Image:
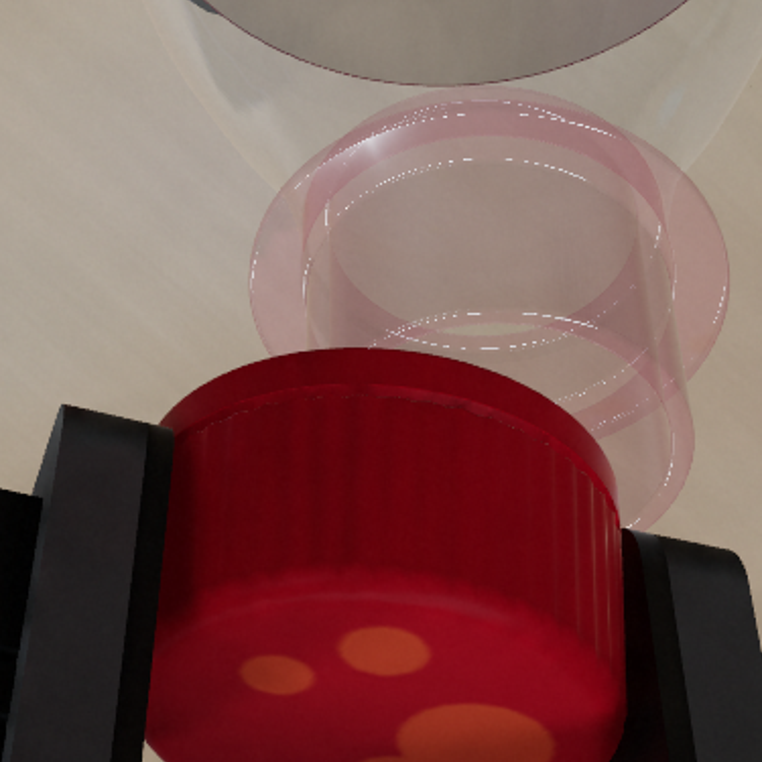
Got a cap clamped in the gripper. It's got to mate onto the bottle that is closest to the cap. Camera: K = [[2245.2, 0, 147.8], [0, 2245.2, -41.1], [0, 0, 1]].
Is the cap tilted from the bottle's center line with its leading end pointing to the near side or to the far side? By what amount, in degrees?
7° to the near side
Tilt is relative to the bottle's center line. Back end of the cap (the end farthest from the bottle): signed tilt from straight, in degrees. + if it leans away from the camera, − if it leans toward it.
7°
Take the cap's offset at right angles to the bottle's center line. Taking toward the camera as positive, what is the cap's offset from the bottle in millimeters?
2.0 mm
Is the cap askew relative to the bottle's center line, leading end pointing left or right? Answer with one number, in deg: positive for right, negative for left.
2
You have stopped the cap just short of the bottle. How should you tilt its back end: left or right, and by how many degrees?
Right, 2°
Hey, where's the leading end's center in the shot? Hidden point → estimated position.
[377, 493]
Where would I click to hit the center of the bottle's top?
[497, 452]
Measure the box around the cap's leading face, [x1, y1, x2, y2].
[141, 345, 618, 622]
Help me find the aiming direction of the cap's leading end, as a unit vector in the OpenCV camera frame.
[0.11, -0.67, 0.73]
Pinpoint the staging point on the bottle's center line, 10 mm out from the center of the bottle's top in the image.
[503, 577]
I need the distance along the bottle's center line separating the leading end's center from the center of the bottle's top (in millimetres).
5.3
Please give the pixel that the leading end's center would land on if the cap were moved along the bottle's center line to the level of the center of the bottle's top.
[377, 428]
